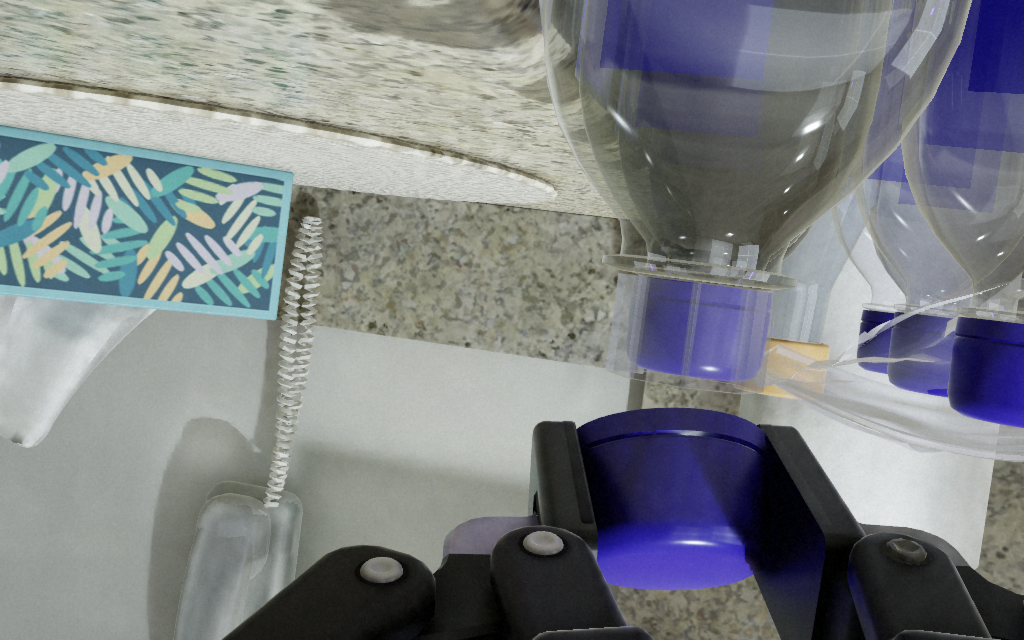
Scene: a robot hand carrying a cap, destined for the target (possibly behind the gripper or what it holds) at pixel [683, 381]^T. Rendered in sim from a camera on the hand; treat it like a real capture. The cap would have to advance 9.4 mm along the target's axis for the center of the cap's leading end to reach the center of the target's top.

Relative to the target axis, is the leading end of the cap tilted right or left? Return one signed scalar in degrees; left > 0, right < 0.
10

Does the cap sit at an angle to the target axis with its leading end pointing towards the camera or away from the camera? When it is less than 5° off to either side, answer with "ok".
Away

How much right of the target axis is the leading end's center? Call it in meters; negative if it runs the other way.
-0.002

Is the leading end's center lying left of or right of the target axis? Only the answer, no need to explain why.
Left

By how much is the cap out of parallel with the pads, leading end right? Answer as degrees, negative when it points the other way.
0

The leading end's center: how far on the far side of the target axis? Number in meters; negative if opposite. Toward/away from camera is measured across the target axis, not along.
-0.009

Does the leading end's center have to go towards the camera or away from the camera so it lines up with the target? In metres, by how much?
Away, 0.009 m

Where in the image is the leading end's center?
(665, 444)

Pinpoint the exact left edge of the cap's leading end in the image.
(566, 444)

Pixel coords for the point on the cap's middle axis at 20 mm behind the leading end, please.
(670, 572)

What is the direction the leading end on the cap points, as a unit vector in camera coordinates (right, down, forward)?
[0.02, -0.89, 0.45]

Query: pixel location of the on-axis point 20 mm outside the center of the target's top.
(667, 501)

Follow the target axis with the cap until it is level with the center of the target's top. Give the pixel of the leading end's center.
(673, 384)

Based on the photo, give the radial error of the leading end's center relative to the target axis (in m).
0.009 m
